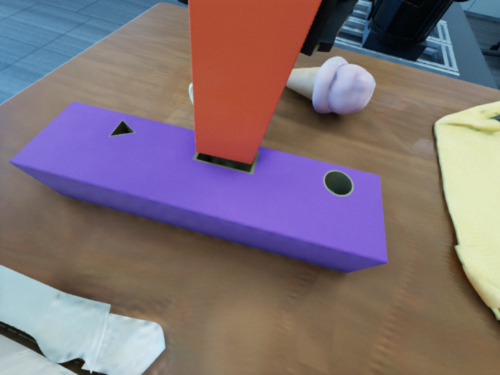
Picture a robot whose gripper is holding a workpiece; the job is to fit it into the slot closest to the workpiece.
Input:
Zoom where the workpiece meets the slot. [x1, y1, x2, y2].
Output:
[70, 0, 340, 270]
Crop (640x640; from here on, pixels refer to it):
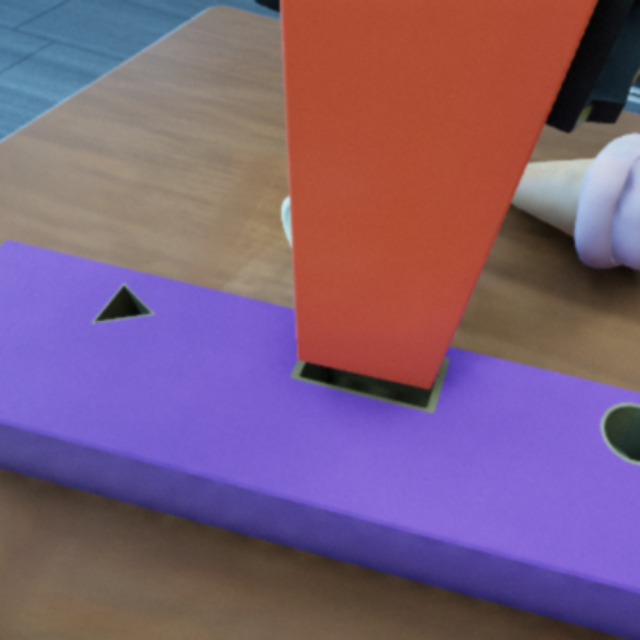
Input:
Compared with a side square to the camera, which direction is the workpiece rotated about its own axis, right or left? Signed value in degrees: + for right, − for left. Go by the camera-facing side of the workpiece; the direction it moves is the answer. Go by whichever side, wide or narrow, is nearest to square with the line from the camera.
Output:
-1
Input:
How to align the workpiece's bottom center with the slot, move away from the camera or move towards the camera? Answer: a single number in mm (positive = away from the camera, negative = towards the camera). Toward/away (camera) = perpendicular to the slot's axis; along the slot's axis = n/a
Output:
0
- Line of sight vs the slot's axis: 38°
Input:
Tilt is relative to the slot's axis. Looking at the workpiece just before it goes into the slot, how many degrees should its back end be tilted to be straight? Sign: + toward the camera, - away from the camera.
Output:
-5°
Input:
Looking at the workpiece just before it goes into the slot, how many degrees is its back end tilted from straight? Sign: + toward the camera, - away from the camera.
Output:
+5°
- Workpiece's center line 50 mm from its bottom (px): (414, 111)
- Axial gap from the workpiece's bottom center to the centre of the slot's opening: 5 mm
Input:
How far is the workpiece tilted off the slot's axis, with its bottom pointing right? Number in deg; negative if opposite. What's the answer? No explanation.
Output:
-8
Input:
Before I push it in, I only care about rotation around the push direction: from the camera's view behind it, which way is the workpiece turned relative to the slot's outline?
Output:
Counterclockwise
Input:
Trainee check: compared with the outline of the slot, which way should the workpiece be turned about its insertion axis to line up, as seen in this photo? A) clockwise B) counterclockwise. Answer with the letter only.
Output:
A
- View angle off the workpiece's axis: 36°
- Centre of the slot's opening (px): (371, 367)
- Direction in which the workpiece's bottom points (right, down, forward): [-0.21, 0.41, 0.89]
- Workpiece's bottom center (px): (370, 350)
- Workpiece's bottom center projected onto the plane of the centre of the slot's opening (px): (371, 366)
